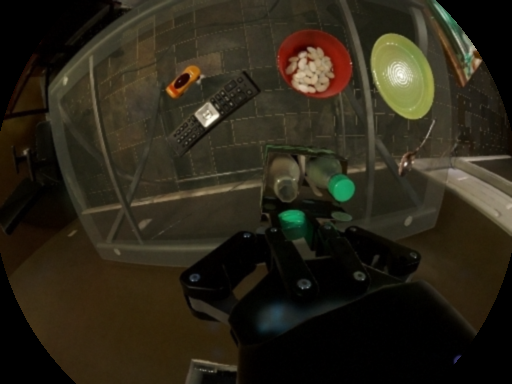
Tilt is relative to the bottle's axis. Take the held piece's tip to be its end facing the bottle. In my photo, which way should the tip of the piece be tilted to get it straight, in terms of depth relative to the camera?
Away from the camera
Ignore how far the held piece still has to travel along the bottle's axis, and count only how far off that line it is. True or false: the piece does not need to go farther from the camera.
True
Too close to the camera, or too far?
Too far.
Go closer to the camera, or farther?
Closer.
